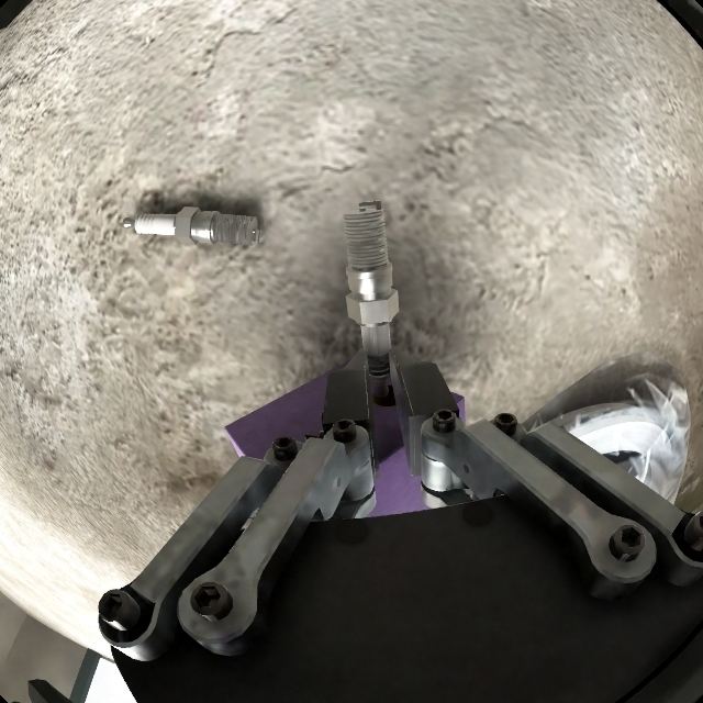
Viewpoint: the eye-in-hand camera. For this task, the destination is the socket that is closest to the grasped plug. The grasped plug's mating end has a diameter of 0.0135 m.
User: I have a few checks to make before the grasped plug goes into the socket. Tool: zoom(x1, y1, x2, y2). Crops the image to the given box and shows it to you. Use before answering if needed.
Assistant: zoom(280, 290, 450, 460)
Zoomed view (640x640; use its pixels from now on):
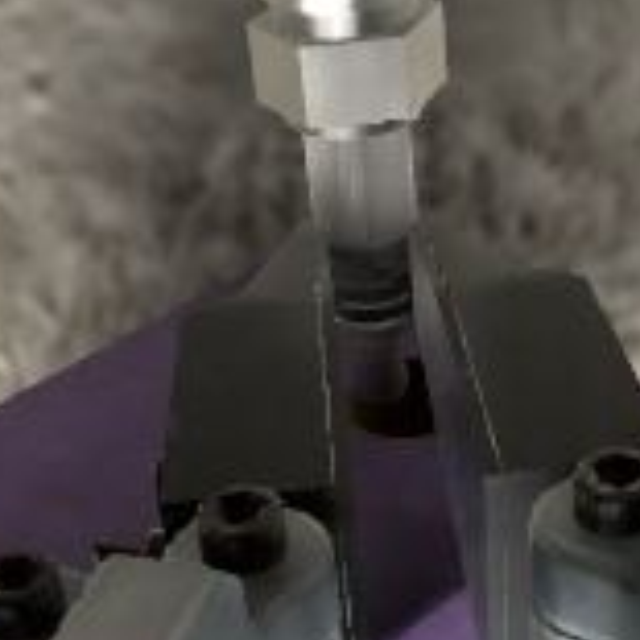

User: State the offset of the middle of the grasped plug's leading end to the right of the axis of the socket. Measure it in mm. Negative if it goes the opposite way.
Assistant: -4.0

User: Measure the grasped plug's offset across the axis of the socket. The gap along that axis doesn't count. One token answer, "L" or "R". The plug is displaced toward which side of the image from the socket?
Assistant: L

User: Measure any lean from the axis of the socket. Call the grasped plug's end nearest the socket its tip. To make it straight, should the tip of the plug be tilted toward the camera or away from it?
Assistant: The tip should be tilted 5° toward the camera.

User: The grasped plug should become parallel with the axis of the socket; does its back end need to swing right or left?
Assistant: Left

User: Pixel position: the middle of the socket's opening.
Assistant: [418, 395]

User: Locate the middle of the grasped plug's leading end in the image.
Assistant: [380, 389]

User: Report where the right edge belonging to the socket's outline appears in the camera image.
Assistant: [489, 380]

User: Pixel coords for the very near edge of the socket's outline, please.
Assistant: [427, 435]

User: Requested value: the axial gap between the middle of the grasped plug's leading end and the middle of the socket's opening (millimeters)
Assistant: 1.4 mm

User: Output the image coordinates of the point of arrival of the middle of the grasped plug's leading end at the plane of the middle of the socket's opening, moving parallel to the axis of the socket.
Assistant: [382, 400]

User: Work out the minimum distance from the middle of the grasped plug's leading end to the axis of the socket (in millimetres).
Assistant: 4.0 mm
